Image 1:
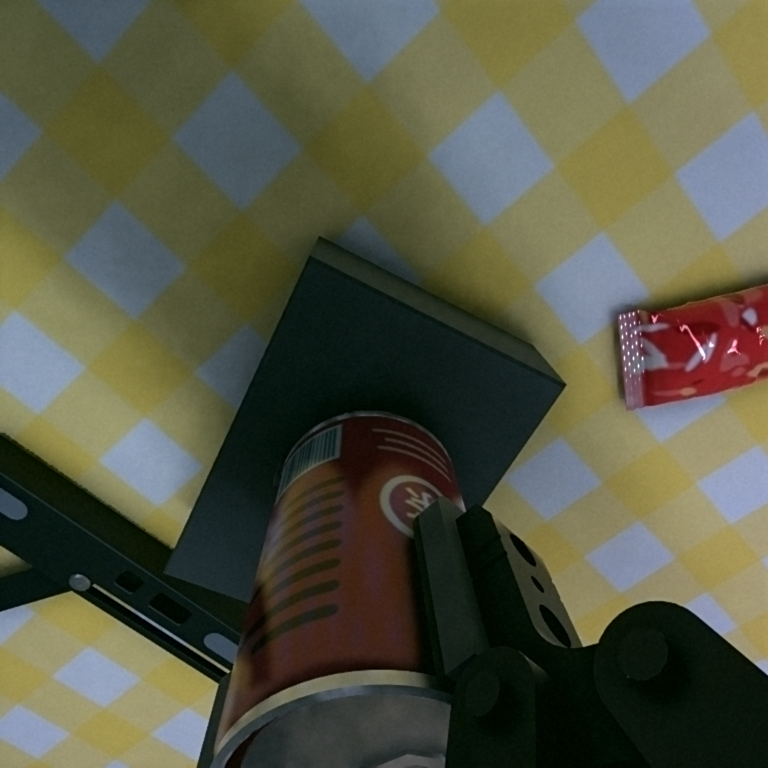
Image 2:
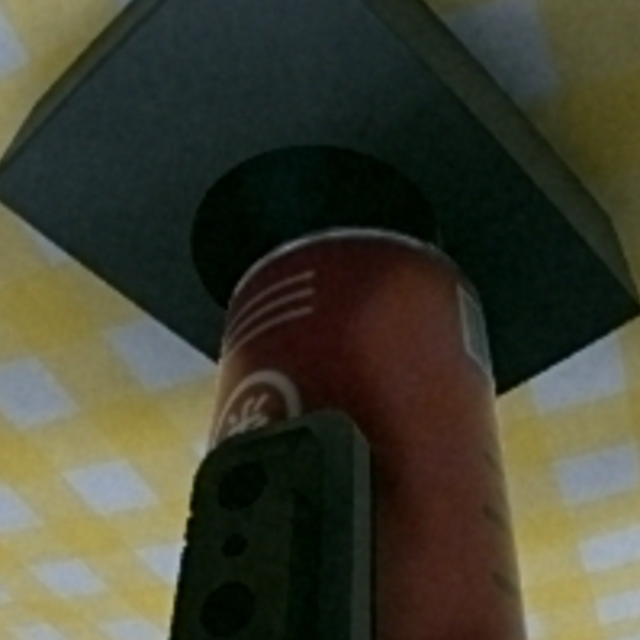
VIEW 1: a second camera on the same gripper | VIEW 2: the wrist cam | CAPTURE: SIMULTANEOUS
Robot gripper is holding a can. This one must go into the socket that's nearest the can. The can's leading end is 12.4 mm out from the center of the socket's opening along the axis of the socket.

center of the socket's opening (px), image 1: x=353, y=492
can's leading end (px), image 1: x=368, y=486
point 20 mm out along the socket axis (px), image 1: x=352, y=532
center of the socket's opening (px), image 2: x=315, y=253
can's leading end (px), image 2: x=355, y=324
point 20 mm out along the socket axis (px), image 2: x=311, y=321
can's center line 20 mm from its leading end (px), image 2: x=355, y=401
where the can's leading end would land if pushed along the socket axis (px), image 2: x=355, y=283
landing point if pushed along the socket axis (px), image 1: x=368, y=463
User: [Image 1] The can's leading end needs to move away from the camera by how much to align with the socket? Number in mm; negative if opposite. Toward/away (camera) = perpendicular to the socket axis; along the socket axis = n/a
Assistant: 10.6
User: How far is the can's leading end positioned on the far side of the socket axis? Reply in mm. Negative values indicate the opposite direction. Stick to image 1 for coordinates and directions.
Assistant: -10.6
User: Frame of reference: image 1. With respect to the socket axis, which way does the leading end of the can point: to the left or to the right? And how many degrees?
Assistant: 0°
